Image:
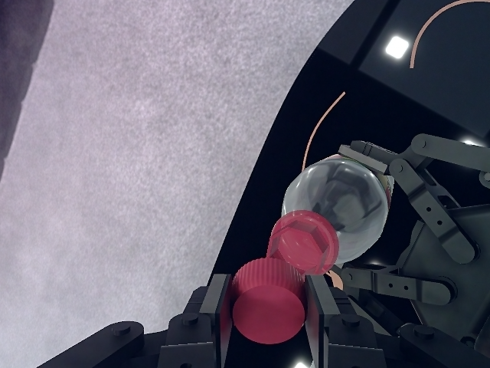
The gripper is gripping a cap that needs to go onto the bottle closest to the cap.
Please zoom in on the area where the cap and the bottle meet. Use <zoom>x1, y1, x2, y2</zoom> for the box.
<zoom>180, 168, 380, 368</zoom>
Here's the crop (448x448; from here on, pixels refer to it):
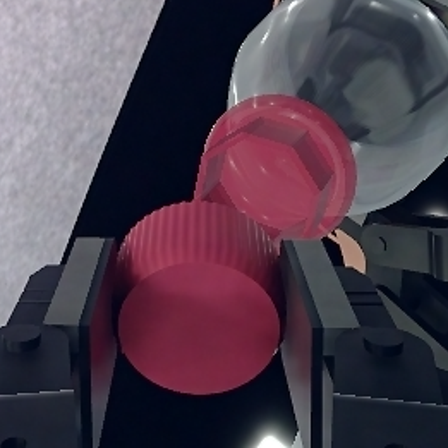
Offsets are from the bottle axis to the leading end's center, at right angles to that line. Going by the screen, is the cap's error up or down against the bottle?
The error is down on the screen.
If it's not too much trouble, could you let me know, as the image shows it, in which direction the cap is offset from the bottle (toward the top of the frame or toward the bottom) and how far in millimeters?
Toward the bottom of the frame, 12.8 mm
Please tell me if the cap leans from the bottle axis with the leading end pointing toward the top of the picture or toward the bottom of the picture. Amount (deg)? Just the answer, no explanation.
up, 11°
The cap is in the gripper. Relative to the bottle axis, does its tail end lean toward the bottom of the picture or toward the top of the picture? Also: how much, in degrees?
down, 11°
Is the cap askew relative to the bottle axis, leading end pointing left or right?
left
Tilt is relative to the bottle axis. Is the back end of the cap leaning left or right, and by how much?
Right, 19°
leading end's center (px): (198,272)
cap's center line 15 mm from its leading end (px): (198,326)
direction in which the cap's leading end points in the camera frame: [0.05, -0.35, 0.94]
